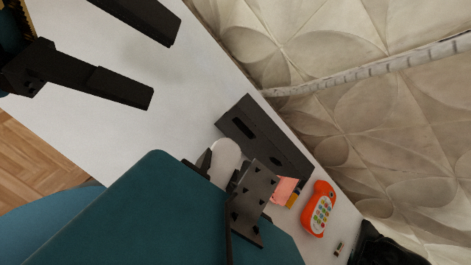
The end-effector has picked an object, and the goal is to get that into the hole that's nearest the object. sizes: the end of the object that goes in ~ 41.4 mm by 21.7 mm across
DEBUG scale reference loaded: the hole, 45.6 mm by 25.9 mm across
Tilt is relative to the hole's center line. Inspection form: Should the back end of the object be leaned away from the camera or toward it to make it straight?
The back end should be leaned 11° away from the camera.
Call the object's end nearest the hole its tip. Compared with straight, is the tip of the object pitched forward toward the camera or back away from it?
The tip is pitched back away from the camera.
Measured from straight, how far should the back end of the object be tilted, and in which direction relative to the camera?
11°, away from the camera
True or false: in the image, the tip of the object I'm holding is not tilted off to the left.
False
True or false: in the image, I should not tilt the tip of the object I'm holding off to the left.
True
